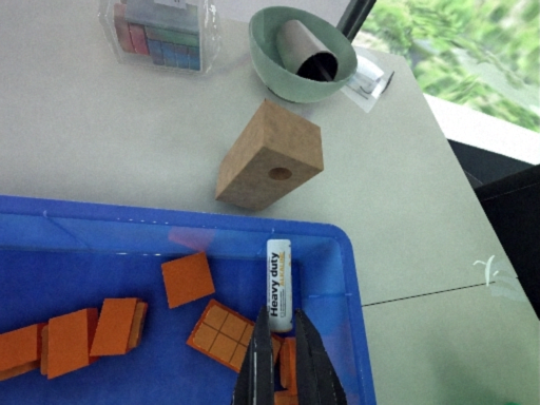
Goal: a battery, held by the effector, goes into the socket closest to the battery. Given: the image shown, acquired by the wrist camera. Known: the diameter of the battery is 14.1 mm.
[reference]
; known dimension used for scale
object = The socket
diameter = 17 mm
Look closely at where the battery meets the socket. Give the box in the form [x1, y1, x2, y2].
[180, 110, 430, 360]
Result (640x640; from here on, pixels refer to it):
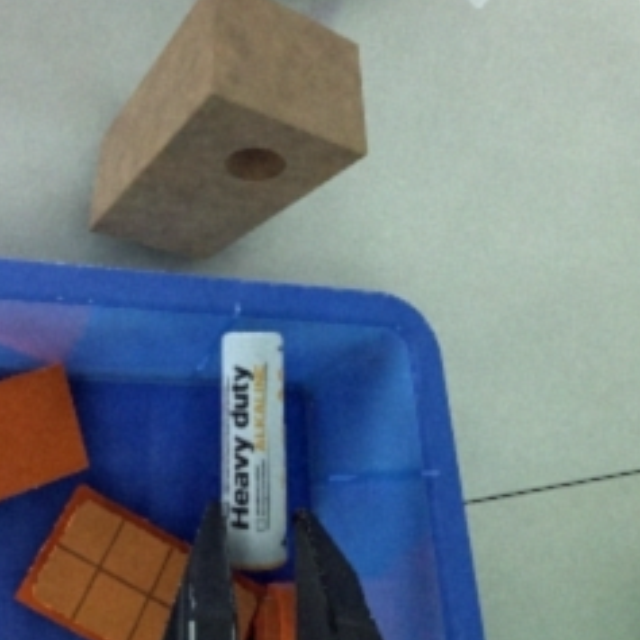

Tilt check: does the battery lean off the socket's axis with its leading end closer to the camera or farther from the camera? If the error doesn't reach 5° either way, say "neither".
closer

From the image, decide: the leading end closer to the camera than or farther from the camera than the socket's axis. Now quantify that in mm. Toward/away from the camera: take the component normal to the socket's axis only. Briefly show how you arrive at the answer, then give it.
Leading end at [252, 333], socket at [255, 165]
Gap along the axis ≈ 48.5 mm
Pushed straight in, it lands at [254, 161]
Its miss has a component of 4.2 px closer to the camera
Scale that way ≈ 1.95 px/mm
Offset = 4.2 / 1.95 = 2.2 mm
Answer: closer, 2.2 mm

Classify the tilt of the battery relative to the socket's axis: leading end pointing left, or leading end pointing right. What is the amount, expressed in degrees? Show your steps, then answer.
Leading end at [252, 333]
50 mm back along its center line: [254, 566]
If it were straight, that would be at [249, 576]
The difference has a component of 5.9 px right
At about 4.78 px/mm, that's 5.9 / 4.78 = 1.2 mm
Its tail end leans asin(1.2 / 50) = 1° that way, so its leading end points left
Answer: left, 1°

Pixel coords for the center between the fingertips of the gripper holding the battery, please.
[252, 507]

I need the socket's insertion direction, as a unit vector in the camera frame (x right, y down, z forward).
[0.03, -0.91, 0.42]

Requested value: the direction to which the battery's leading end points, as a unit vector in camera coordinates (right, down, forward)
[0.00, -0.97, 0.24]
